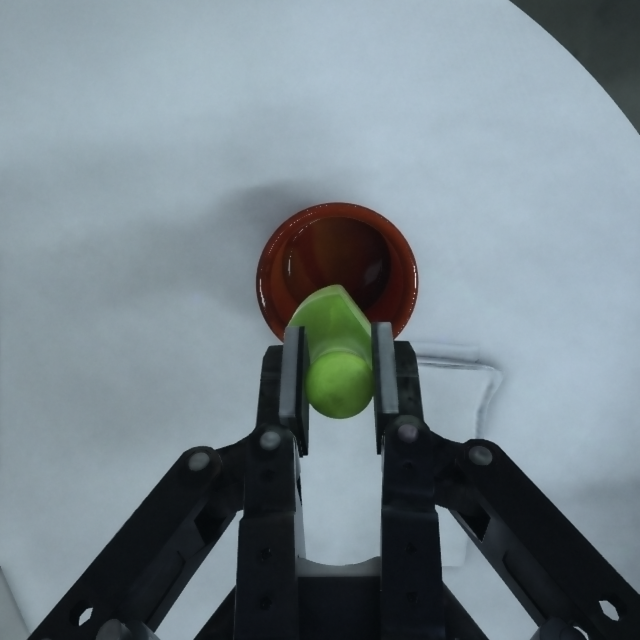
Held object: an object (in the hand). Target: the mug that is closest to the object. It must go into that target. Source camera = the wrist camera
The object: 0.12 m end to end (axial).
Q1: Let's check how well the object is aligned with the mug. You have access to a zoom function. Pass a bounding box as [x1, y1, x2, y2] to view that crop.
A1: [160, 140, 530, 510]
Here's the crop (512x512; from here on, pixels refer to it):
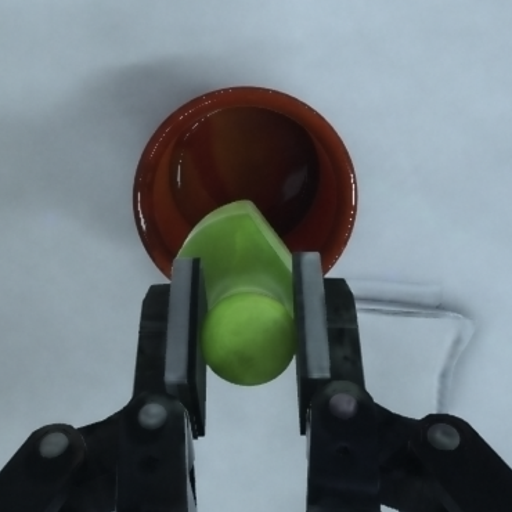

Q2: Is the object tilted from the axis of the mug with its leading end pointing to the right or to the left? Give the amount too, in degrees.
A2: Right, 1°

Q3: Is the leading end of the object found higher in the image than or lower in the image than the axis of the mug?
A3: Lower

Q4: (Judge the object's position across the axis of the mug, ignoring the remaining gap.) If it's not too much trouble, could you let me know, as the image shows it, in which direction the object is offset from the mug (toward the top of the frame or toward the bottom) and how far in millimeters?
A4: Toward the bottom of the frame, 12.4 mm

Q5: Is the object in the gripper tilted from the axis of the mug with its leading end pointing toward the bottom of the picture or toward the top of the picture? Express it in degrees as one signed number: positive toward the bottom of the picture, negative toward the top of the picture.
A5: 4
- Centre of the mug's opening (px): [244, 202]
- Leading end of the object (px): [247, 242]
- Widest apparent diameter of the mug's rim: 205 px
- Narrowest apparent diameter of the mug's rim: 201 px
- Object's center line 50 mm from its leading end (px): [247, 270]
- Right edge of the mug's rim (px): [347, 203]
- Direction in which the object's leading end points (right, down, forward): [0.04, -0.18, 0.98]
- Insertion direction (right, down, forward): [0.03, -0.25, 0.97]

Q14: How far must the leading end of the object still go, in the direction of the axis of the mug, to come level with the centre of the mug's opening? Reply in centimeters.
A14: Unclear from nearly end-on: about 0.80 to 3.70 cm. A side view would settle it.
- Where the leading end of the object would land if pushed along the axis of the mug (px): [246, 232]
